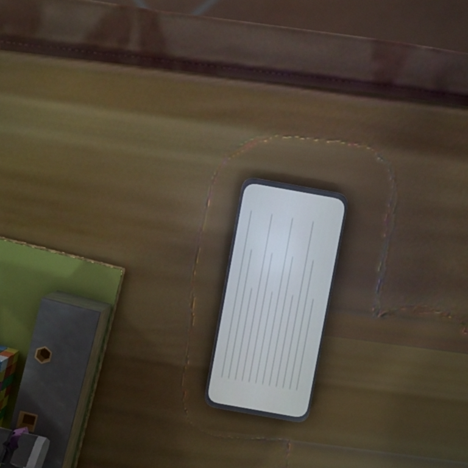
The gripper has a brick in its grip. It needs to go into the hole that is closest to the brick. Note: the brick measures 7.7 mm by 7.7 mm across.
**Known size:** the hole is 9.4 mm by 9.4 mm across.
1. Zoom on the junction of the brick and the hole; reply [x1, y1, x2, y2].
[0, 368, 100, 468]
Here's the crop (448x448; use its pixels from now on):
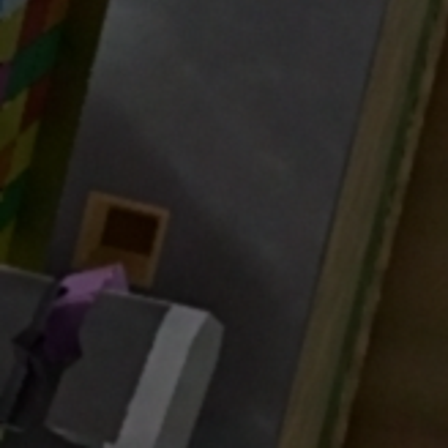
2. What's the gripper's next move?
Twist the brick 28 degrees clockwise, as seen from its back end. Shift the brick 2.7 mm to the left and 2.5 mm toward the top of the picture. Then guide it straight in.
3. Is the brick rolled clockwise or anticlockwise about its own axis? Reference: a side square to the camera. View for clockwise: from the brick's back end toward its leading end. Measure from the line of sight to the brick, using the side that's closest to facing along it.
clockwise
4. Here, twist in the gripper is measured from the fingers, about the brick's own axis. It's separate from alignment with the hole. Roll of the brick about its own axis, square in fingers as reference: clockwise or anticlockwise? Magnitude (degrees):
28 degrees anticlockwise
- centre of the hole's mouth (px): (120, 239)
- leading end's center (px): (101, 296)
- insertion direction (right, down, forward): [0.00, -0.04, 1.00]
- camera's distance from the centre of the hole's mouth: 38.6 cm
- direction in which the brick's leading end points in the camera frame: [-0.01, -0.05, 1.00]
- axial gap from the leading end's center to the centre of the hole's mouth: 13.7 mm
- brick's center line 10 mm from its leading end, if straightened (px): (71, 327)
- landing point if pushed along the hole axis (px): (139, 256)
